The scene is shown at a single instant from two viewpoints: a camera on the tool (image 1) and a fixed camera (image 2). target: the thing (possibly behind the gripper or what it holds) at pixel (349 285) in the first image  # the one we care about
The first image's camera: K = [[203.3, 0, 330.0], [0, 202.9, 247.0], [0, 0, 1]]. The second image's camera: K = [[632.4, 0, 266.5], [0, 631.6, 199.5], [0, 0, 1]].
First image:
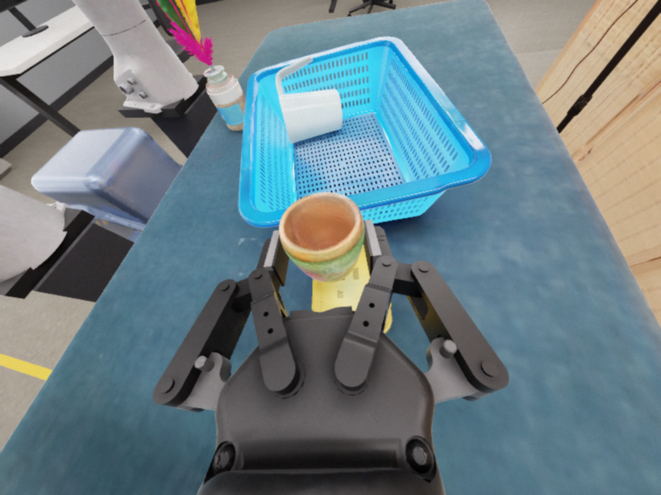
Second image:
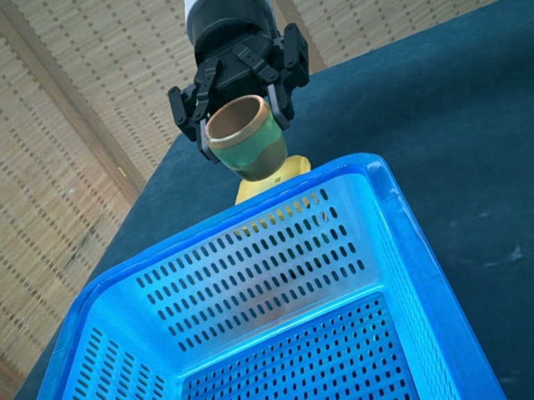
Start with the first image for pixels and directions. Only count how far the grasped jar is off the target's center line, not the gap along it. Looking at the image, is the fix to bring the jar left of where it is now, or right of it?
The fix is to bring it right.

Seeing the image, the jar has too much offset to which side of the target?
The left

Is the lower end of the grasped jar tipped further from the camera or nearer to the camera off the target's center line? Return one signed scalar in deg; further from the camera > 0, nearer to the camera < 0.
-8

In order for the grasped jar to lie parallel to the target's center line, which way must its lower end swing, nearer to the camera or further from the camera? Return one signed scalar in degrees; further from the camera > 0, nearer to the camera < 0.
8

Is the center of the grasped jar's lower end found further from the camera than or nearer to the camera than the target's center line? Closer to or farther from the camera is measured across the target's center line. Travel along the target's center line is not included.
Further
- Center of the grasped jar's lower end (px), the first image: (330, 260)
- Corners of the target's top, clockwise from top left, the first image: (316, 249), (379, 244), (390, 331), (314, 333)
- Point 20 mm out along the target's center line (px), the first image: (347, 278)
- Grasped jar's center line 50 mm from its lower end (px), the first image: (319, 221)
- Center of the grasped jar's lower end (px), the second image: (264, 163)
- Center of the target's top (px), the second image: (267, 187)
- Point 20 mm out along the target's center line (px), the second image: (257, 170)
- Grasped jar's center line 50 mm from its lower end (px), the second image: (235, 120)
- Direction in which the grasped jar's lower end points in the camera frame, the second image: [0.48, 0.67, 0.57]
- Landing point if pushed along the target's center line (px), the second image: (280, 190)
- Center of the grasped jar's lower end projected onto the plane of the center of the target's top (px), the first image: (334, 272)

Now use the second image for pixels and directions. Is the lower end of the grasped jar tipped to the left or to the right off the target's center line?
Right
